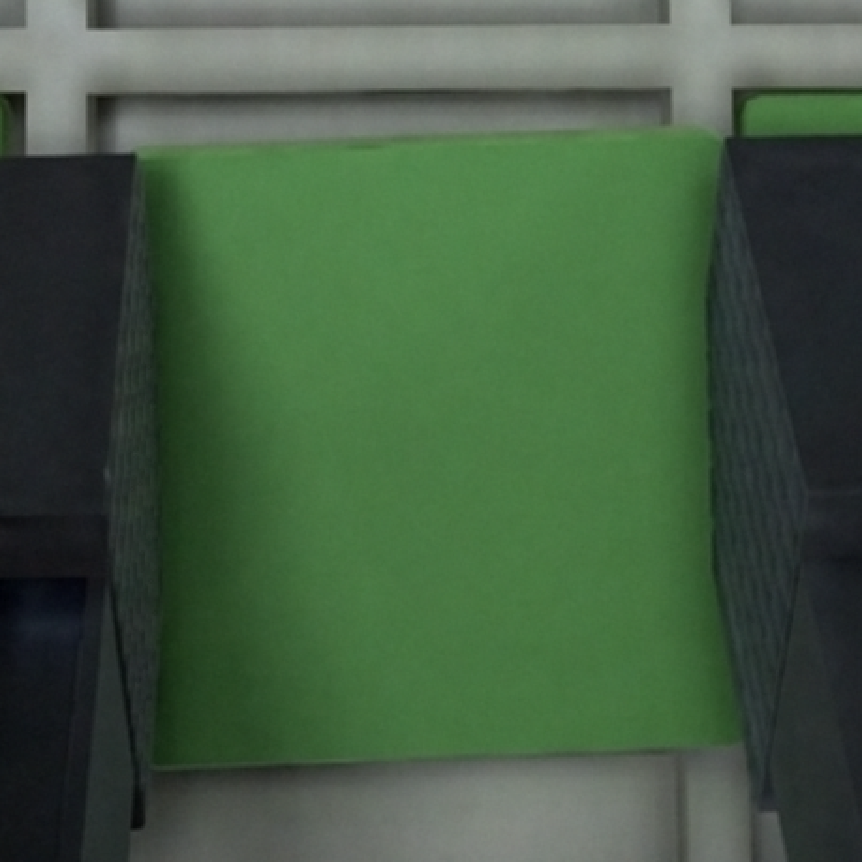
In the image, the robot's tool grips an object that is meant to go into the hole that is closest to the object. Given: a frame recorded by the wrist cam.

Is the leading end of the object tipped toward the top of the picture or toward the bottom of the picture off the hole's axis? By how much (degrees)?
6 degrees up
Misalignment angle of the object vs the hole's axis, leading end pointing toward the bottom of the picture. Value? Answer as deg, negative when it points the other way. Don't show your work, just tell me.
-6
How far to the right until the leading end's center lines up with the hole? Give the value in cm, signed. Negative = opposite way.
-0.20
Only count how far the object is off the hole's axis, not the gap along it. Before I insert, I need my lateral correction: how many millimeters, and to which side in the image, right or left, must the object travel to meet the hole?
2.0 mm, left
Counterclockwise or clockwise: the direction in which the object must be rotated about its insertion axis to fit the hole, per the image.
clockwise
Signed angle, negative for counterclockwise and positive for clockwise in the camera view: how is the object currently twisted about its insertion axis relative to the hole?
-2°
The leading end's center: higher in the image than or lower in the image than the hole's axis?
Lower
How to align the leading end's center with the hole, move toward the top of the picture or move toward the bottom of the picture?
Up
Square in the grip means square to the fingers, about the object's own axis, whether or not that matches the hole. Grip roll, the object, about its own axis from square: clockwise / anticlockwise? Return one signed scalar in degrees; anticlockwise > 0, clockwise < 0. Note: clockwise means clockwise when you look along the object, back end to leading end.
1
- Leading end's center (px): (429, 431)
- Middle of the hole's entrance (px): (382, 387)
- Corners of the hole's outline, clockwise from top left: (84, 90), (674, 85), (687, 690), (82, 696)
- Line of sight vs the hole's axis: 6 degrees
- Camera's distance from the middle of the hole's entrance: 10.0 cm
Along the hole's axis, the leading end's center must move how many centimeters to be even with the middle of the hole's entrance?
Hard to tell when looking along the axis: roughly 0.00 to 0.80 cm. A side view would settle it.
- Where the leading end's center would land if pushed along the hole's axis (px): (427, 423)
